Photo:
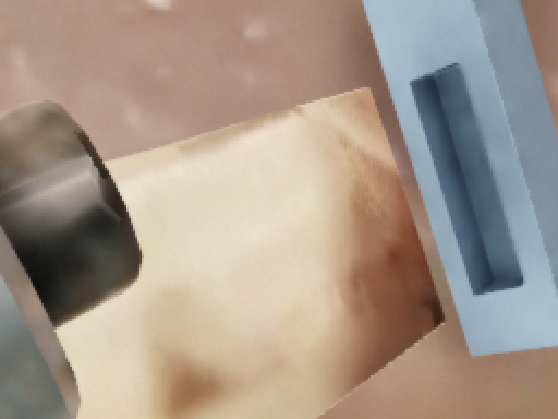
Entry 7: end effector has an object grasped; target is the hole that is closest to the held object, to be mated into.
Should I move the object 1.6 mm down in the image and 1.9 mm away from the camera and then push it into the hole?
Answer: No. That move goes the wrong way. Tilt the object's rear end 7 degrees away from the camera, pivoting on its leading end. Twist it 2 degrees clockwise, as seen from its rear end. Move the object 1.6 mm down in the image and 1.9 mm towards the camera. Then guide it straight in.
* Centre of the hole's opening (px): x=467, y=182
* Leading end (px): x=386, y=212
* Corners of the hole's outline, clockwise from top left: x=408, y=80, x=460, y=61, x=526, y=286, x=473, y=296
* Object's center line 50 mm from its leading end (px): x=277, y=263
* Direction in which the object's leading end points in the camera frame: [0.53, -0.28, 0.80]
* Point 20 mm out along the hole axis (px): x=428, y=200
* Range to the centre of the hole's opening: 28.2 cm
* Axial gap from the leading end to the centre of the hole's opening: 36.0 mm
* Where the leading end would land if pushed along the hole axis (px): x=459, y=179
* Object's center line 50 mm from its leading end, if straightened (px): x=256, y=271
